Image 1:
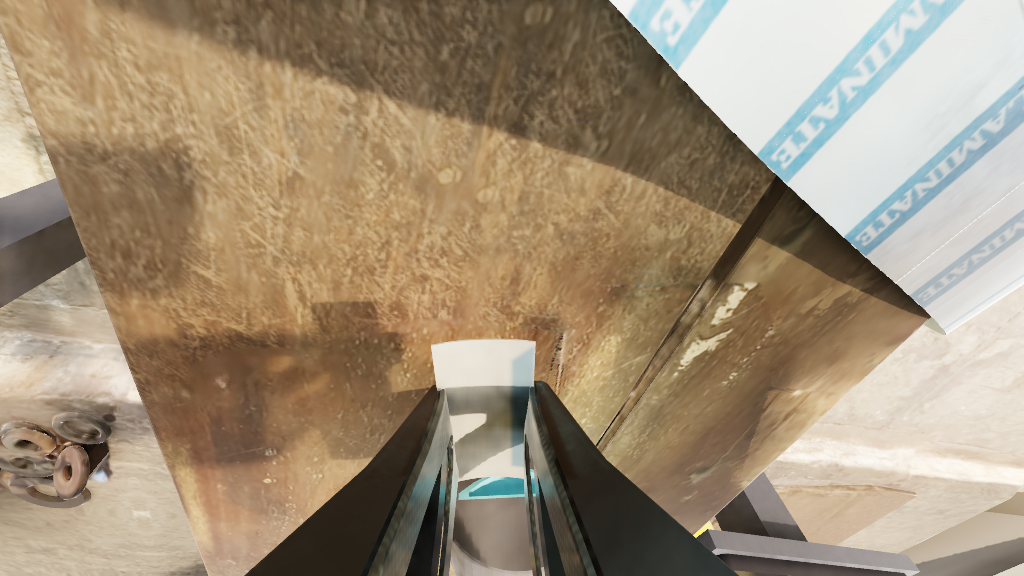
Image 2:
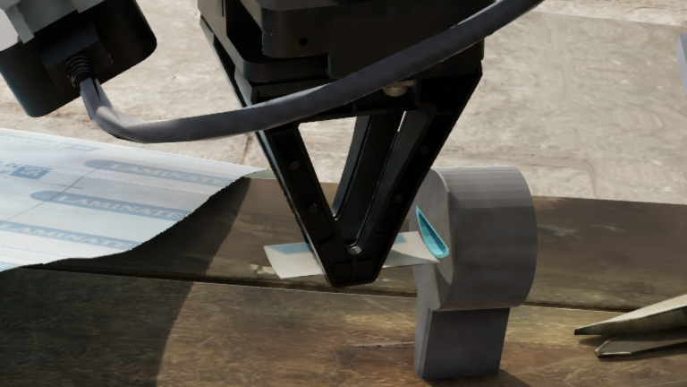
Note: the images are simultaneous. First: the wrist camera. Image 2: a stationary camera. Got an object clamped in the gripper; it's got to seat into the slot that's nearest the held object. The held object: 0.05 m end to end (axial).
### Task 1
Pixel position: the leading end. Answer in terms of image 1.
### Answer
(489, 478)
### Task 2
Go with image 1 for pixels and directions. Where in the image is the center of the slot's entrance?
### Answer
(516, 482)
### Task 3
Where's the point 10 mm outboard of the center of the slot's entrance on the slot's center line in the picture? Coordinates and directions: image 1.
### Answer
(517, 462)
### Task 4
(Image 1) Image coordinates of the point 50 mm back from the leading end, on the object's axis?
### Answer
(483, 341)
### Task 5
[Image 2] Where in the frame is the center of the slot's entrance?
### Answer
(430, 239)
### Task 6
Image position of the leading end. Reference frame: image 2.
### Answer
(428, 248)
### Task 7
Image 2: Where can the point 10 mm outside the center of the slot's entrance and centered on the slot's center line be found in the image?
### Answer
(400, 240)
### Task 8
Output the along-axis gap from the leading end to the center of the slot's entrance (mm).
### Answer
3.2 mm
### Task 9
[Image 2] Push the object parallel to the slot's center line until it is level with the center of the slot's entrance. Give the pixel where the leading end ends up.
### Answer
(438, 248)
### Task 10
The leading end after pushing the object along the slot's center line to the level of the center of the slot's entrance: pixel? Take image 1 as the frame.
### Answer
(490, 484)
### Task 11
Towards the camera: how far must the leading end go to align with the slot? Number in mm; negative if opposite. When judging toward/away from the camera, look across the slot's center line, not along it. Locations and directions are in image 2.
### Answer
-7.2
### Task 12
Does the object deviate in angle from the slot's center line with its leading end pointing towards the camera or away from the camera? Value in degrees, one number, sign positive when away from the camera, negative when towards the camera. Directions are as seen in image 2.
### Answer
-1.0
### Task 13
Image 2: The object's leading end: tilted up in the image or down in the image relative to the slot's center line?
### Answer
up
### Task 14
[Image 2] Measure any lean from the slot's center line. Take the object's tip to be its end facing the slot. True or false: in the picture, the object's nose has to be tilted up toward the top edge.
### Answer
False
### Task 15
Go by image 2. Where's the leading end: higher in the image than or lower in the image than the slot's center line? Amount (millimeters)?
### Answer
lower, 3.0 mm
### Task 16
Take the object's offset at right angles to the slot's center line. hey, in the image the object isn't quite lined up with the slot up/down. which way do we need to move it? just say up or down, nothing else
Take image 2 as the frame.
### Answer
up
